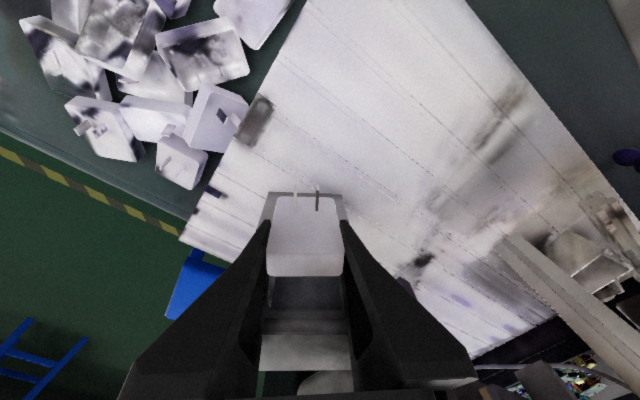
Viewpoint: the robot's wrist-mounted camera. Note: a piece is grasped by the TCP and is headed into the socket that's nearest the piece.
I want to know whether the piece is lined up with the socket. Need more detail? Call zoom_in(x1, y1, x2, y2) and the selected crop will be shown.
zoom_in(180, 140, 380, 340)
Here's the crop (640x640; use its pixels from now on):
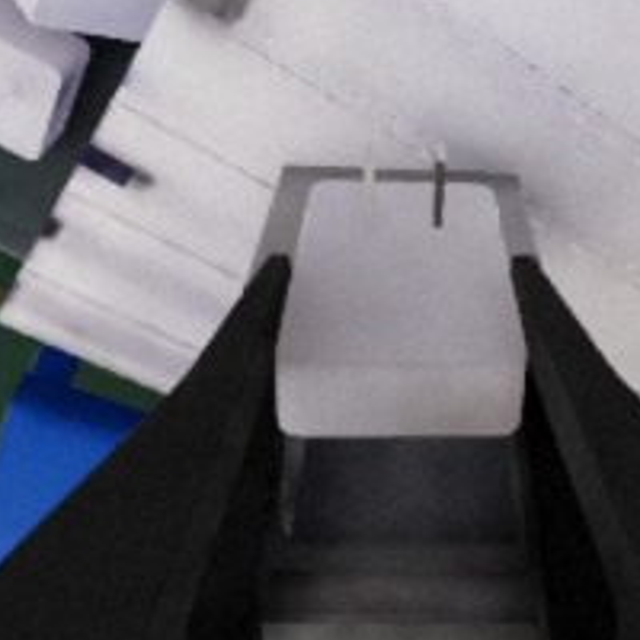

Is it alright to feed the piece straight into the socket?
No. Move the piece 3 mm to the right and 2 mm toward the viewer. Then guide it straight in.

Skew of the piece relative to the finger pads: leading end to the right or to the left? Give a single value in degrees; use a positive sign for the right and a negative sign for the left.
-1
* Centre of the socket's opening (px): [409, 407]
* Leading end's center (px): [400, 321]
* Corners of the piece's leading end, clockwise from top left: [312, 236], [488, 239], [524, 438], [273, 439]
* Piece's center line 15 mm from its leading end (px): [403, 254]
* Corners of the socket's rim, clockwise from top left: [318, 309], [500, 314], [536, 544], [277, 542]
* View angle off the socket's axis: 43°
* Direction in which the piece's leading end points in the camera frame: [-0.06, 0.86, 0.51]
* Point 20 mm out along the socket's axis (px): [414, 328]

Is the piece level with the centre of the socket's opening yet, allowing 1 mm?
No
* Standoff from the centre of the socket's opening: 20 mm
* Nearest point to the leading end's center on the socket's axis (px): [414, 329]
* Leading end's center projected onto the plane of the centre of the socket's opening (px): [397, 398]
